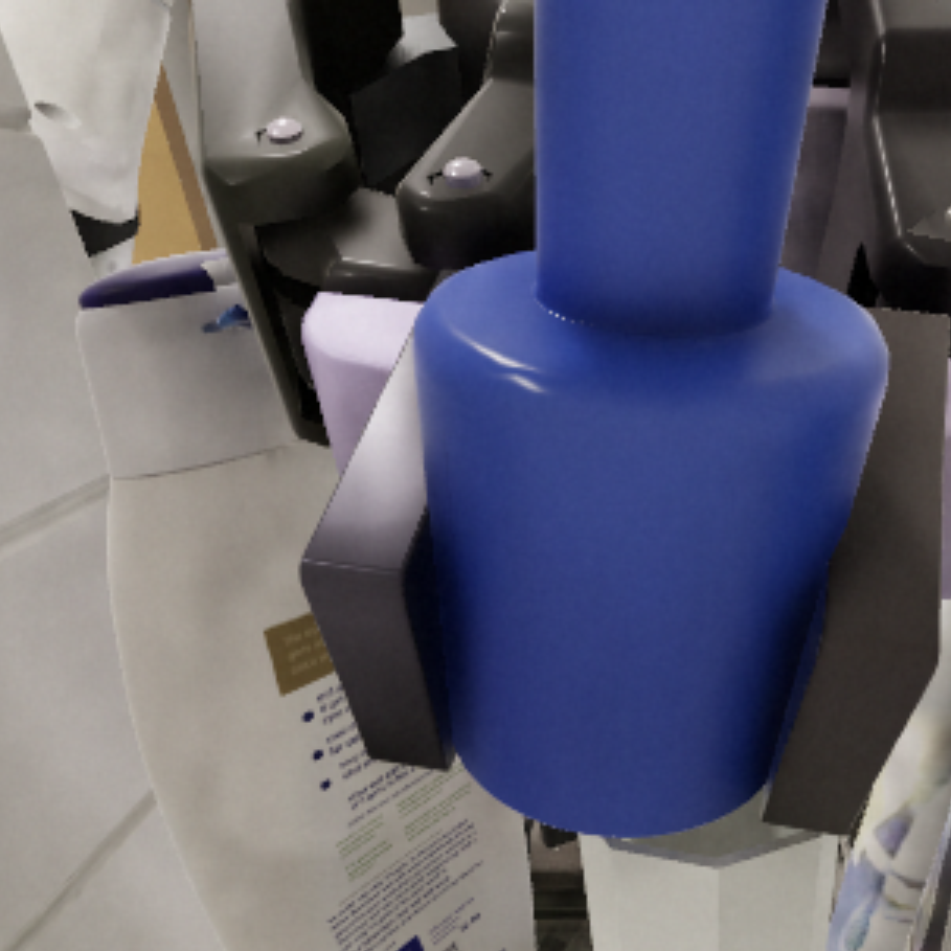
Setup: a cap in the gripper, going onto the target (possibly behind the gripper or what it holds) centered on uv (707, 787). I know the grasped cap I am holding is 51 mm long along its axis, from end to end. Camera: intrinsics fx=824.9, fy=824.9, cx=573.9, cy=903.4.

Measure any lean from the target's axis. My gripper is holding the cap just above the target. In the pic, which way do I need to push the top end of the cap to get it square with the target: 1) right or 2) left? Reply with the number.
2
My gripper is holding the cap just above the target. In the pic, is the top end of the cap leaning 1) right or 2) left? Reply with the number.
1
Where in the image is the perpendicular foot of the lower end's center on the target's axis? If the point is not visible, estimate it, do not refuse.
(706,717)
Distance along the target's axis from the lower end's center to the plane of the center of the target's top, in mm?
7 mm
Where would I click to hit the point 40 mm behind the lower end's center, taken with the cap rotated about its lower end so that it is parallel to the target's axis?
(563,108)
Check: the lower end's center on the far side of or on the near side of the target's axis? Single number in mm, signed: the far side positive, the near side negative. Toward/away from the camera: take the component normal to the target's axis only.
1
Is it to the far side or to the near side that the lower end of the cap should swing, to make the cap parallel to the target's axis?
Near side
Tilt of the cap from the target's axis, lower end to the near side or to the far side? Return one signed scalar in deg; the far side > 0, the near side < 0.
11
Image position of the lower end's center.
(616,717)
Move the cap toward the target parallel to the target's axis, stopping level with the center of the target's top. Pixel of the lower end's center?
(622,785)
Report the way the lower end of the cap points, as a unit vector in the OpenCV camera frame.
[-0.03, 0.63, 0.78]
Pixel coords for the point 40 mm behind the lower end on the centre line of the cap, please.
(670,107)
